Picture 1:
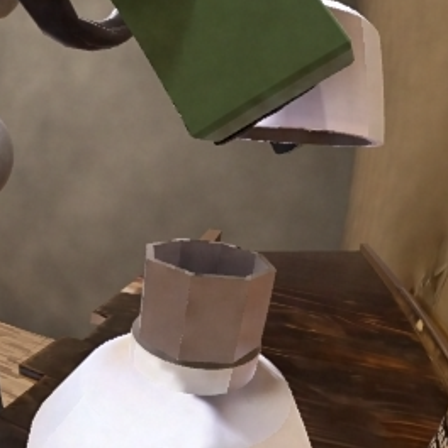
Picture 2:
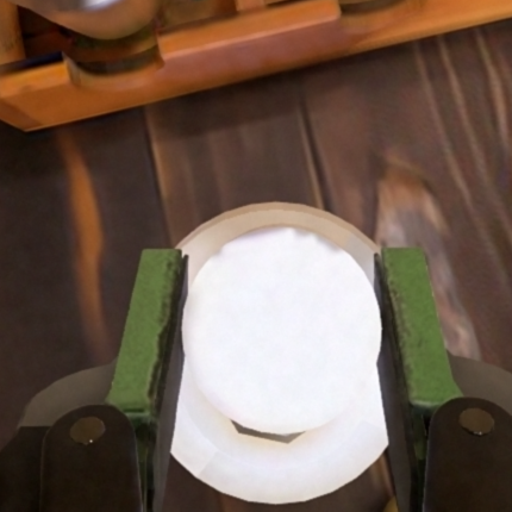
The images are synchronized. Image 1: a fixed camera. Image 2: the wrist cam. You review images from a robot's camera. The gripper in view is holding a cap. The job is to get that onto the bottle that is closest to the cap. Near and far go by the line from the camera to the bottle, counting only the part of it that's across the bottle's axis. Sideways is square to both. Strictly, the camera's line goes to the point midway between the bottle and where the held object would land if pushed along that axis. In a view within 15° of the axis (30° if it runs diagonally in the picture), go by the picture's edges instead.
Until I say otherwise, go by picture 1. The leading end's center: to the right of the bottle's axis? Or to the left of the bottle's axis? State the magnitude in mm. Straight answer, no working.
Right, 13 mm
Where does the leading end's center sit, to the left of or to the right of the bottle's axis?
Right
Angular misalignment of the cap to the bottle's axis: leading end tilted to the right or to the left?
Right
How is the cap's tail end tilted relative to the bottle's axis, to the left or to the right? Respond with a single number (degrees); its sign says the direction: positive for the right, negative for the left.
-4
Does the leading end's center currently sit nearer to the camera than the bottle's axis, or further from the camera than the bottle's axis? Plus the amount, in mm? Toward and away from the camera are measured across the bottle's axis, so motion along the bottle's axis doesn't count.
Nearer, 6 mm
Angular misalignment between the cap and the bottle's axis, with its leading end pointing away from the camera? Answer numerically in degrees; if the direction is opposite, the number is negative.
-2
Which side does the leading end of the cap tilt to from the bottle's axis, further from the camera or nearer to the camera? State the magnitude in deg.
Nearer, 2 degrees
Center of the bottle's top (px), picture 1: [209, 256]
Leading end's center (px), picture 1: [291, 137]
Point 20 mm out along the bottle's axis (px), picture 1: [220, 156]
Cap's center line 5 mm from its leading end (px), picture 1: [291, 109]
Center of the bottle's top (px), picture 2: [275, 374]
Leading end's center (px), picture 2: [283, 313]
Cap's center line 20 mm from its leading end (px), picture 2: [281, 330]
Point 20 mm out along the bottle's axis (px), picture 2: [274, 388]
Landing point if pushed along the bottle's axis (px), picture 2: [282, 305]
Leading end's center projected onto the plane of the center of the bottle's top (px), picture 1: [272, 275]
